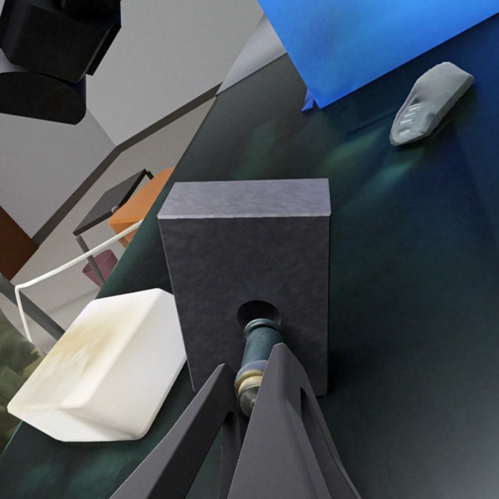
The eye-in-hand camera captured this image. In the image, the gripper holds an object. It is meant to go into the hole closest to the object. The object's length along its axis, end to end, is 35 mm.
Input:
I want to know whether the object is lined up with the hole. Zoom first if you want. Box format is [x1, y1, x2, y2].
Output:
[170, 260, 340, 430]
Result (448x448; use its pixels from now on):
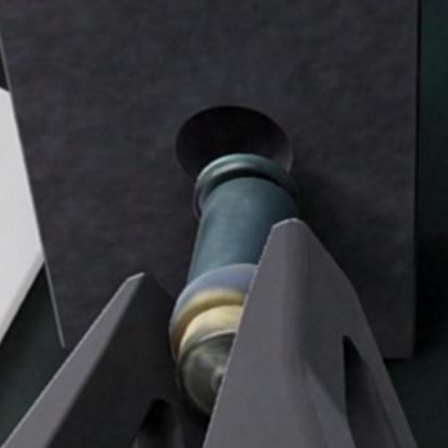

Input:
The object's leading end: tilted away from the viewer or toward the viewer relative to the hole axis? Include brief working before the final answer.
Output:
Leading end at (247, 194)
20 mm back along its center line: (235, 297)
If it were straight, that would be at (234, 306)
The difference has a component of 9.0 px toward the viewer
At about 5.58 px/mm, that's 9.0 / 5.58 = 1.6 mm
Its tail end leans asin(1.6 / 20) = 5° that way, so its leading end points away from the viewer
Answer: Away

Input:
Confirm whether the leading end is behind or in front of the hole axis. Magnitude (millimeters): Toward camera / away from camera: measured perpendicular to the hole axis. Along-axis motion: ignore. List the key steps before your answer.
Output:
Leading end at (247, 194), hole at (234, 151)
Gap along the axis ≈ 3.5 mm
Pushed straight in, it lands at (249, 176)
Its miss has a component of 23.0 px away from the viewer
Scale that way ≈ 5.41 px/mm
Offset = 23.0 / 5.41 = 4.3 mm
Answer: 4.3 mm behind

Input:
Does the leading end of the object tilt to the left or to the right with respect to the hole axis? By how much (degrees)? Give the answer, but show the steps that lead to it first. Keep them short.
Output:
Leading end at (247, 194)
20 mm back along its center line: (235, 297)
If it were straight, that would be at (234, 306)
The difference has a component of 0.1 px to the left
At about 8.1 px/mm, that's 0.1 / 8.1 = 0.0 mm
Its tail end leans asin(0.0 / 20) = 0° that way
Answer: 0 deg
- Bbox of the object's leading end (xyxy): [195, 152, 299, 235]
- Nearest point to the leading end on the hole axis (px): (231, 169)
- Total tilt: 5 deg
